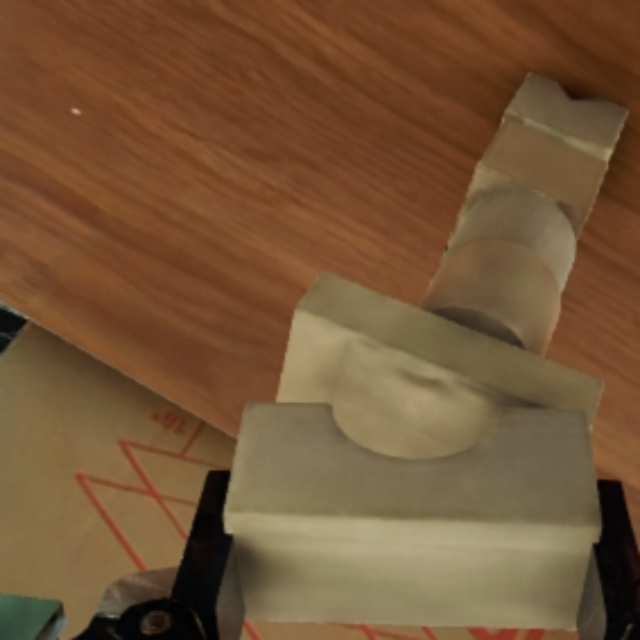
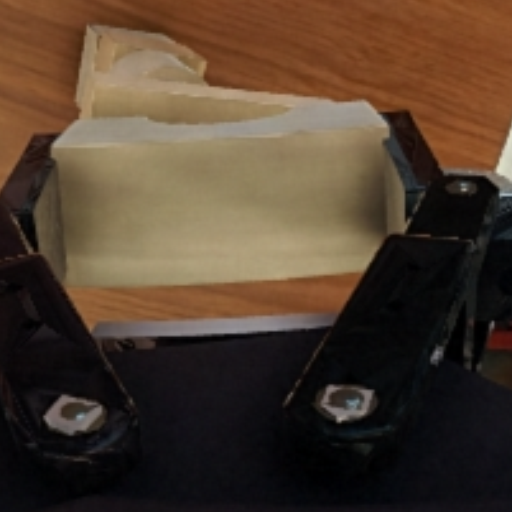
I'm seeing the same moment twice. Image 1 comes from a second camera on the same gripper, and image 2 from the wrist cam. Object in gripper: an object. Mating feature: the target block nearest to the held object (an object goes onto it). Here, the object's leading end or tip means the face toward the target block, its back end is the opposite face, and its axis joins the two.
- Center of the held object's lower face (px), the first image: (414, 459)
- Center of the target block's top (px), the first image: (423, 422)
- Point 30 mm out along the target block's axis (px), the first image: (374, 520)
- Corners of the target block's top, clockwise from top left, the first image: (293, 305), (595, 425), (543, 529), (270, 418)
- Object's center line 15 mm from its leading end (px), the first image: (412, 518)
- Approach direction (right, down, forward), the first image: [0.31, -0.63, 0.71]
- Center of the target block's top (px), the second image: (218, 160)
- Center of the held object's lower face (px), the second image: (225, 176)
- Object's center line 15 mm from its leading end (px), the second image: (224, 194)
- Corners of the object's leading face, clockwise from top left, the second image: (75, 118), (366, 99), (373, 226), (86, 244)
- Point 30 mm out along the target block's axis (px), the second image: (259, 202)
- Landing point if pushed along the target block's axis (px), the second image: (211, 161)
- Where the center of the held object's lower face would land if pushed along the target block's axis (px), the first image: (431, 423)

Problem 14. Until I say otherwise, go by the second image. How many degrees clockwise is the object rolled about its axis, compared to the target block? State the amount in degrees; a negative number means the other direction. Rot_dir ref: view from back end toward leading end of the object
-13.2

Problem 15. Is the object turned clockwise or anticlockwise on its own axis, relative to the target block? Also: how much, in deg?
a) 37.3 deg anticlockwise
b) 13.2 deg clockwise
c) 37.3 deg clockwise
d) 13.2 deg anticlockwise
d

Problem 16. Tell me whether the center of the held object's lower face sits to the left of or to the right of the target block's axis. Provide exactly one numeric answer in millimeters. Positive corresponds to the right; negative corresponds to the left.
-1.7

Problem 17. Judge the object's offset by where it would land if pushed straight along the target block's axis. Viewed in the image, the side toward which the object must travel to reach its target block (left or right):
Right

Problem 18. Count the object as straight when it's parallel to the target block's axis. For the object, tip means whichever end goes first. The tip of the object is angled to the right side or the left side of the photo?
It is angled to the right side.

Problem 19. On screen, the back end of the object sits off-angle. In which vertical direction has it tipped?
Up
